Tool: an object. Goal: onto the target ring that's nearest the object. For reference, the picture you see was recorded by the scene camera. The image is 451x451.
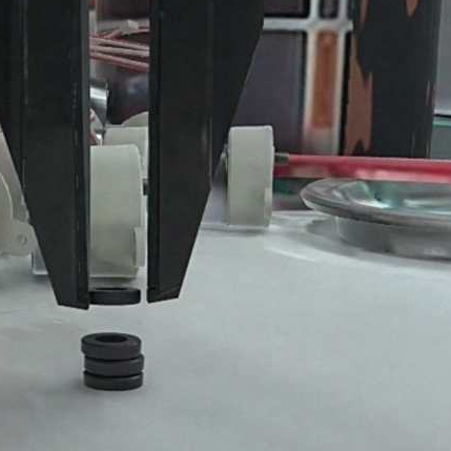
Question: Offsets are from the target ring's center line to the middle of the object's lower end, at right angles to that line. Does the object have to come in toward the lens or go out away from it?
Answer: in
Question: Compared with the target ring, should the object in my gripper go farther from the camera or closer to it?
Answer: It should go closer to the camera.
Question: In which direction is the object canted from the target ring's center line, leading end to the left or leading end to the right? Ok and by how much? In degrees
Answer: Right, 0.3°
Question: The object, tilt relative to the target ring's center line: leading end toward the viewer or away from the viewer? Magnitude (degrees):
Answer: Toward, 5.3°
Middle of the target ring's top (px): (111, 338)
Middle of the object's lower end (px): (110, 302)
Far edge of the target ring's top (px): (111, 331)
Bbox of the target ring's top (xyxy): [80, 332, 141, 345]
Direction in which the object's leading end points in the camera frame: [-0.01, 0.99, 0.13]
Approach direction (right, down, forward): [-0.01, 0.97, 0.23]
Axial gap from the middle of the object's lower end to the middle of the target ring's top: 5.2 mm
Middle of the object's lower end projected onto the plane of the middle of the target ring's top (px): (110, 335)
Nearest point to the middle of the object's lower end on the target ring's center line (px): (111, 305)
